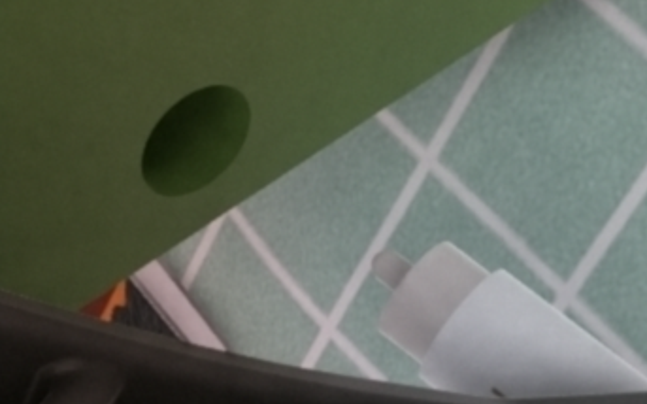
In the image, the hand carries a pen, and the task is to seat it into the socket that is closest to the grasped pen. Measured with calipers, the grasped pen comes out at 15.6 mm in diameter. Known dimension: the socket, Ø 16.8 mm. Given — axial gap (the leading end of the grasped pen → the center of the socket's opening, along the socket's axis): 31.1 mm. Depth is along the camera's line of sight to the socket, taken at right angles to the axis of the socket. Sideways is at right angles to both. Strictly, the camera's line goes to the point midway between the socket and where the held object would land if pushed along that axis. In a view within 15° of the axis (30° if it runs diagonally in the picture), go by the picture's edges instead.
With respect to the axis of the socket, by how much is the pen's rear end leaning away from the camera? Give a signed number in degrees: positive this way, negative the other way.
+12

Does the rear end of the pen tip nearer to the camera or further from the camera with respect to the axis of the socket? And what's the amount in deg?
12 degrees further

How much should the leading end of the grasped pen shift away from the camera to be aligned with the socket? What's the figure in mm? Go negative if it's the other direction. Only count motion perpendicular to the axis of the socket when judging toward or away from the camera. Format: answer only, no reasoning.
+2

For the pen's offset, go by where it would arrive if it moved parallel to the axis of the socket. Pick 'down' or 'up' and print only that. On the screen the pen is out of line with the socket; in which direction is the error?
up

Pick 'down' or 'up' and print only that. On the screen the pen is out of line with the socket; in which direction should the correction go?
down

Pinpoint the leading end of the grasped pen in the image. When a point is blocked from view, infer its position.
(374, 255)

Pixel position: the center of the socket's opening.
(197, 141)

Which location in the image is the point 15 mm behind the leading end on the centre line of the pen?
(474, 332)

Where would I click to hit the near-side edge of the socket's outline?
(163, 114)

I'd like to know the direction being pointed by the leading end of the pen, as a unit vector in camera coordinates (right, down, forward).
[-0.79, -0.58, 0.17]

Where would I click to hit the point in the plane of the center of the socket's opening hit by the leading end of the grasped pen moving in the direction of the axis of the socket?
(206, 118)

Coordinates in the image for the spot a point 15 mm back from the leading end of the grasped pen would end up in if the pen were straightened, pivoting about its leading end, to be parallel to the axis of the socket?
(465, 330)
